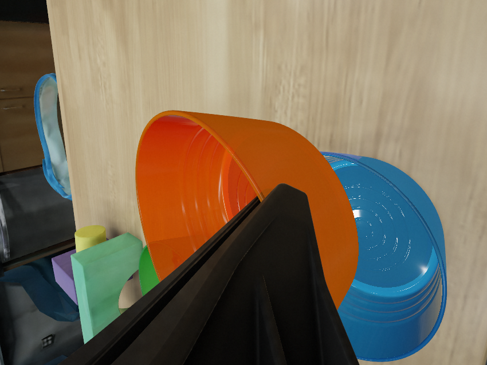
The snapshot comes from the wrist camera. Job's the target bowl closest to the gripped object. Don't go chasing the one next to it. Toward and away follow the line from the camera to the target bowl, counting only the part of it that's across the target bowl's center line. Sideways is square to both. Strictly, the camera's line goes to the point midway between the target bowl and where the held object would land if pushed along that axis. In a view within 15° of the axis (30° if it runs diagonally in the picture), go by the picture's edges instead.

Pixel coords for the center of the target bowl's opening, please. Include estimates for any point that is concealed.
(327, 256)

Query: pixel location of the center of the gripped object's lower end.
(278, 213)

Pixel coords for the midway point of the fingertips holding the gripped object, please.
(283, 191)

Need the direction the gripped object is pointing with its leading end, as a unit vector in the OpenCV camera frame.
[0.75, -0.22, 0.62]

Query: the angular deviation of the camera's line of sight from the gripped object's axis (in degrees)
53°

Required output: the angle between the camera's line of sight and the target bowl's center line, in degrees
42°

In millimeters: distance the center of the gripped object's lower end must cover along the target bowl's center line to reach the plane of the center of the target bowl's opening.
26.5 mm

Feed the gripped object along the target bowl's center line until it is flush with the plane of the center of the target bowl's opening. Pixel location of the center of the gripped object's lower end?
(307, 197)

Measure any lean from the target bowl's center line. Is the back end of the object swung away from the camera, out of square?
Yes

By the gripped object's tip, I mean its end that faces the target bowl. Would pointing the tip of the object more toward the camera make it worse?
Yes

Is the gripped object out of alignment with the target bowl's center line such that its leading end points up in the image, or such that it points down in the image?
down

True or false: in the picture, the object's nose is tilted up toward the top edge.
False
